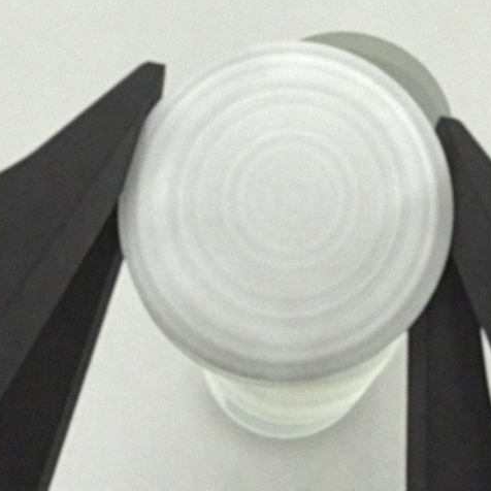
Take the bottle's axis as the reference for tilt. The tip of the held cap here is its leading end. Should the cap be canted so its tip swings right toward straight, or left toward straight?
Right

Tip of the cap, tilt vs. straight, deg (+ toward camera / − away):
-8°

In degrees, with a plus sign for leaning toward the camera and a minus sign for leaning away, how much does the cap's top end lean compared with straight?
+8°

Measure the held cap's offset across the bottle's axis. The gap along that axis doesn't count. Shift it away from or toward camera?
Away

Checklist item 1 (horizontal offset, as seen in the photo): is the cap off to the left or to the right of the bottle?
Left

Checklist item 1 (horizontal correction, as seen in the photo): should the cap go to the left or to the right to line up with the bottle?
Right
